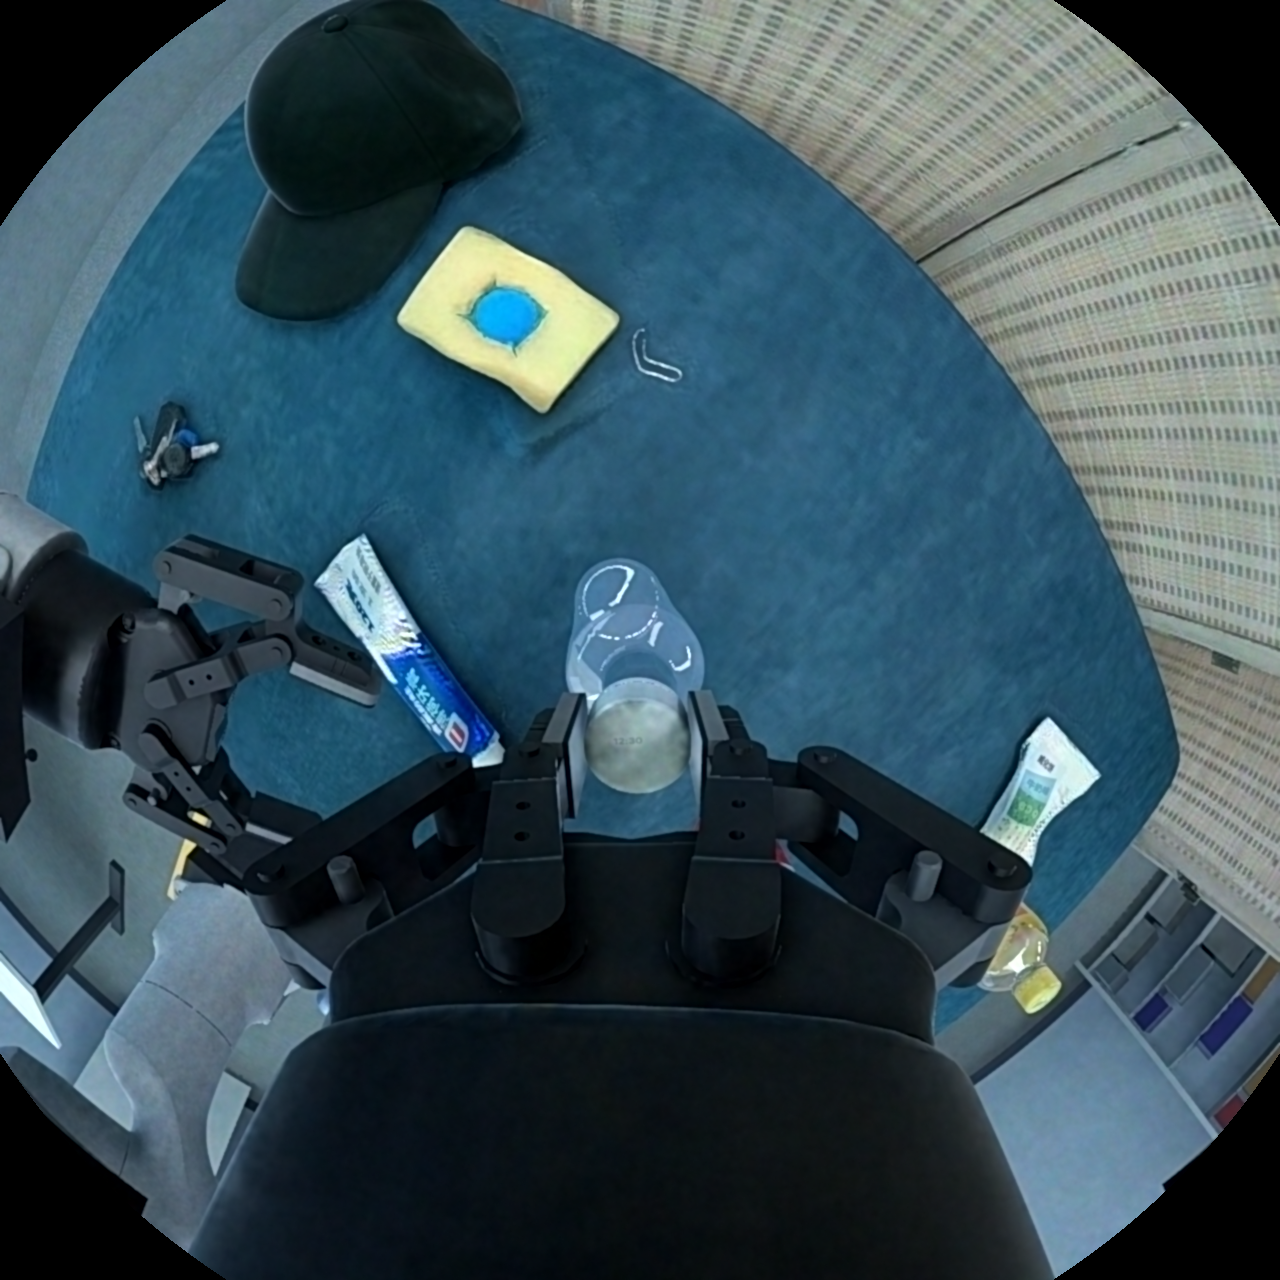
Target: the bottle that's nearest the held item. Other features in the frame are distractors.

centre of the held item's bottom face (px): (638, 723)
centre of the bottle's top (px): (641, 698)
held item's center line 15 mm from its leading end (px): (637, 746)
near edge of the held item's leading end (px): (629, 677)
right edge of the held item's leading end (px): (687, 716)
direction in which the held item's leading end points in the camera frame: [0.01, -0.29, 0.96]
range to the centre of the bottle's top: 18.1 cm
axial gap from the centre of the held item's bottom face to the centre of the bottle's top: 15.8 mm
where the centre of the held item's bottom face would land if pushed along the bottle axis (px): (634, 704)
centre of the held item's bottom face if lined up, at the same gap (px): (645, 717)
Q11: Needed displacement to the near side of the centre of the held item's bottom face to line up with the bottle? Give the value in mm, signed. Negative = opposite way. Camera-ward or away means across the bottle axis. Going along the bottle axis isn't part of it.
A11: 1.8
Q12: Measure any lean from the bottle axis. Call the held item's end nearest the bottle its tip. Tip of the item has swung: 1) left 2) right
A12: 2
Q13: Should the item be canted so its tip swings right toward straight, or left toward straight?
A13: Left
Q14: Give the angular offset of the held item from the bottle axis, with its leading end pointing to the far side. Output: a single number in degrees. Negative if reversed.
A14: -0.1
